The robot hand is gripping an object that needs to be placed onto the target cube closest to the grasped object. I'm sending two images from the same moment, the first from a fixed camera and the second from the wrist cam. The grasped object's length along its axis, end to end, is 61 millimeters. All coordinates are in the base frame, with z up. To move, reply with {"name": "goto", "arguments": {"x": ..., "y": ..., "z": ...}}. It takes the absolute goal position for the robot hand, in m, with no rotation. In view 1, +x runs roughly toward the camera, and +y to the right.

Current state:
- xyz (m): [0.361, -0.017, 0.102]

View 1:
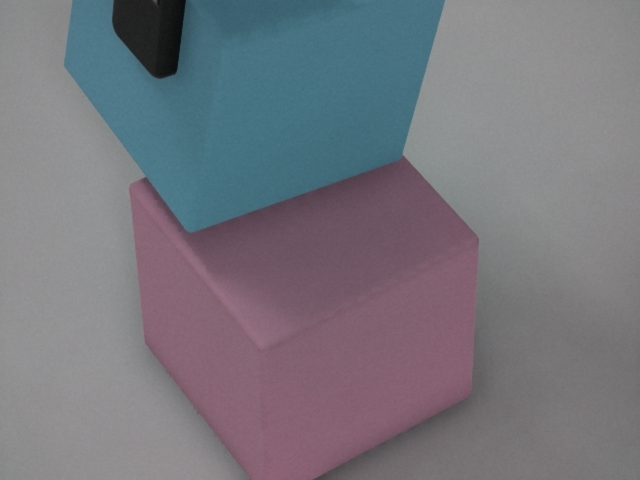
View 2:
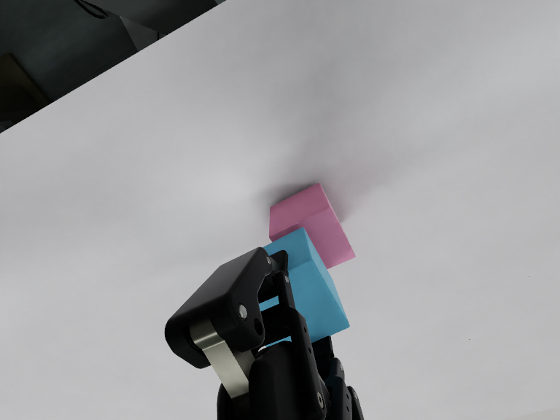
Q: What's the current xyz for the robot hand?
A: [0.361, -0.017, 0.102]
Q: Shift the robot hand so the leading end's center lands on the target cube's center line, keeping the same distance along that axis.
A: {"name": "goto", "arguments": {"x": 0.383, "y": -0.001, "z": 0.102}}
